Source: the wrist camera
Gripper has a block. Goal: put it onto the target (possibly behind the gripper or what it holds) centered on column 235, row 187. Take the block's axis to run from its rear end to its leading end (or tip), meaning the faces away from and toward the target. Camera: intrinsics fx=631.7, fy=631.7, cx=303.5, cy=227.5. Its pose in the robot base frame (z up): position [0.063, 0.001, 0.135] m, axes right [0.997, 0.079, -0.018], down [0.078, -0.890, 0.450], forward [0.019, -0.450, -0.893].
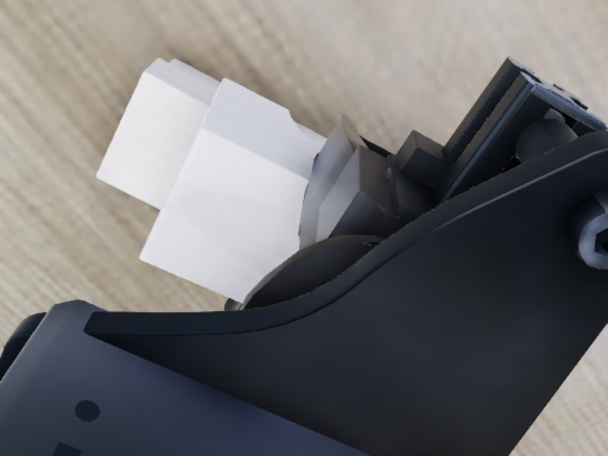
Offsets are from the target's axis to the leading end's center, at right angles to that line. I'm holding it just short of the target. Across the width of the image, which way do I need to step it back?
To the left.
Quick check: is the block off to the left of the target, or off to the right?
It's off to the right.
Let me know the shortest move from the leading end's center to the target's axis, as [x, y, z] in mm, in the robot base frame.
[-20.2, -2.7, 0.0]
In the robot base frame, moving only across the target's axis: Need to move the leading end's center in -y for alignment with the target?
yes
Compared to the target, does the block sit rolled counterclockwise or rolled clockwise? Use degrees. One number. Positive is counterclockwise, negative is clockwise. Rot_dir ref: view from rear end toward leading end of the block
2
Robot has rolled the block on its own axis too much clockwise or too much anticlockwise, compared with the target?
anticlockwise
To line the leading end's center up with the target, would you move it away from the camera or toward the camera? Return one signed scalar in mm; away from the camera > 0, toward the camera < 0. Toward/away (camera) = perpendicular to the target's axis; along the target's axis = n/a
4.1
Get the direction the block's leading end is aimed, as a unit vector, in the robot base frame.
[-0.01, 0.05, -1.00]
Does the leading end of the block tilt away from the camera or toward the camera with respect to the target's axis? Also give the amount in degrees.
toward, 3 degrees
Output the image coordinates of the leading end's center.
(322, 197)
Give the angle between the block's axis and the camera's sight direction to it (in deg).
27 degrees
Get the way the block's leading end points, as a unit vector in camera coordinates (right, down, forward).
[0.01, -0.50, 0.87]
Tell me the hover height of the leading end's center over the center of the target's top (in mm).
7.5 mm
